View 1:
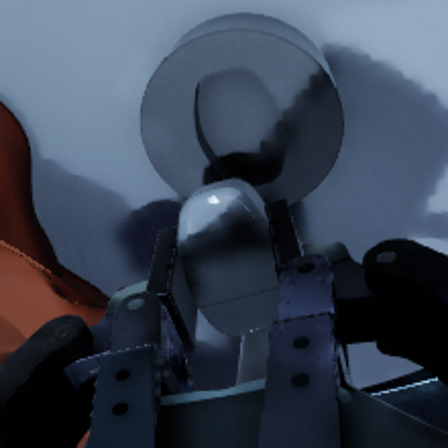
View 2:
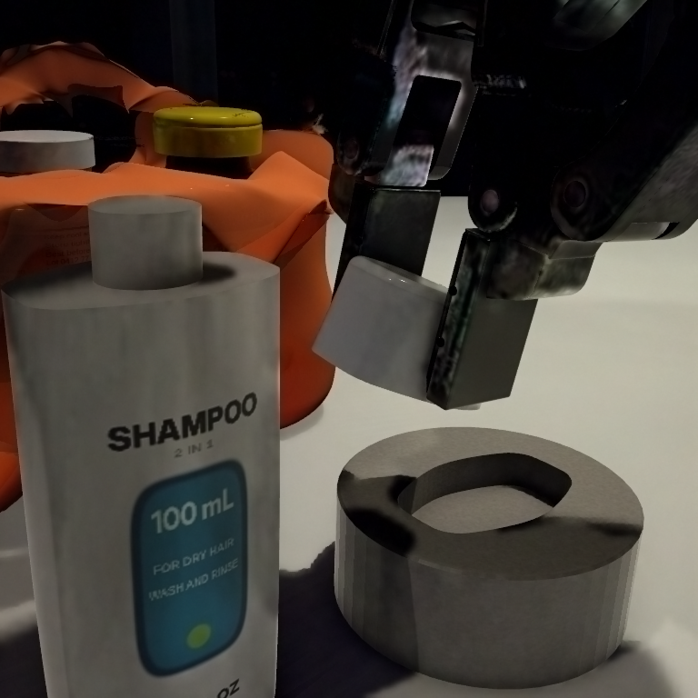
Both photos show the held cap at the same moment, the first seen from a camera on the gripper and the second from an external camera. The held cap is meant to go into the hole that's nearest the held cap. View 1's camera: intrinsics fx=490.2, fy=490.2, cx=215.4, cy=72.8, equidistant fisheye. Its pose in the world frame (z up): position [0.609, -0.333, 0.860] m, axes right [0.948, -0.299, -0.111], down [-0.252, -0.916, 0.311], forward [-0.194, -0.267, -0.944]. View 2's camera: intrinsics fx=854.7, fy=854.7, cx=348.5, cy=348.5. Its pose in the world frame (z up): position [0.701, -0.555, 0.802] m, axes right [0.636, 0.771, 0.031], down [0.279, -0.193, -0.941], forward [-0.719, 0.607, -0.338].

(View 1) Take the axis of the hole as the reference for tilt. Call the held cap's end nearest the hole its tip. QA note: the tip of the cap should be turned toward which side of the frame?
Left

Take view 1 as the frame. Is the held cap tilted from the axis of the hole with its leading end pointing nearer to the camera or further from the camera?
Further

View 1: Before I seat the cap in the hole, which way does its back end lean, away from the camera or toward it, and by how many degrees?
Toward the camera, by 24 degrees.

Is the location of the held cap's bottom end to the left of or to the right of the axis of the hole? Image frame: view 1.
Right

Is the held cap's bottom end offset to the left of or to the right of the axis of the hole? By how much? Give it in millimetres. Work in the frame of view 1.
Right, 3.9 mm

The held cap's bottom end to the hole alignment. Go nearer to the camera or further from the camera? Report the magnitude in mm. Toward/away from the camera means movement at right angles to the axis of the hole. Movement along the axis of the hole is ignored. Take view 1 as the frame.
Nearer, 27.0 mm

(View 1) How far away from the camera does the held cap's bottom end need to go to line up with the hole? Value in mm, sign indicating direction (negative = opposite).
-27.0
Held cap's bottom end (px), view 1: (235, 247)
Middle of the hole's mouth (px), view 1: (240, 130)
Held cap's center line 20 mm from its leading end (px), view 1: (230, 263)
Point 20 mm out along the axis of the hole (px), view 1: (236, 156)
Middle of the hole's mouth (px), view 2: (487, 489)
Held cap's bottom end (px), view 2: (399, 379)
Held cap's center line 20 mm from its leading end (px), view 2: (435, 299)
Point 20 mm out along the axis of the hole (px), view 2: (494, 417)
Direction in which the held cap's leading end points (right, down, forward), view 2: [-0.40, 0.90, 0.15]
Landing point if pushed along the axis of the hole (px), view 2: (391, 510)
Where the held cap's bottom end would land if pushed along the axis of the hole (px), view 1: (242, 193)
